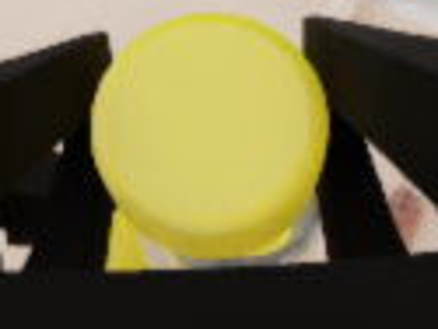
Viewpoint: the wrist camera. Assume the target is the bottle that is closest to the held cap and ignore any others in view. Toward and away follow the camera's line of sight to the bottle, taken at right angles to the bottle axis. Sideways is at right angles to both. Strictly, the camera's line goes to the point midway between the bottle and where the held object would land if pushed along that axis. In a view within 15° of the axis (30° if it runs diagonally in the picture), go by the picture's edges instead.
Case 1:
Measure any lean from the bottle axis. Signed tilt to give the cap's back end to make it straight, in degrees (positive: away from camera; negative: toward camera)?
+10°
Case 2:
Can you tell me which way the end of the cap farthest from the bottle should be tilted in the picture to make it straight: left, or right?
Right
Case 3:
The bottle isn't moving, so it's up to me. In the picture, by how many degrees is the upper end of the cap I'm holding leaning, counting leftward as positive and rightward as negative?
5°
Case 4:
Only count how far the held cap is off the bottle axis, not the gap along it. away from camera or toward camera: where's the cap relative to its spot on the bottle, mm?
away from camera, 1 mm
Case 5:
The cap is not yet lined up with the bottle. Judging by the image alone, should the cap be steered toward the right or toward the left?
Toward the right
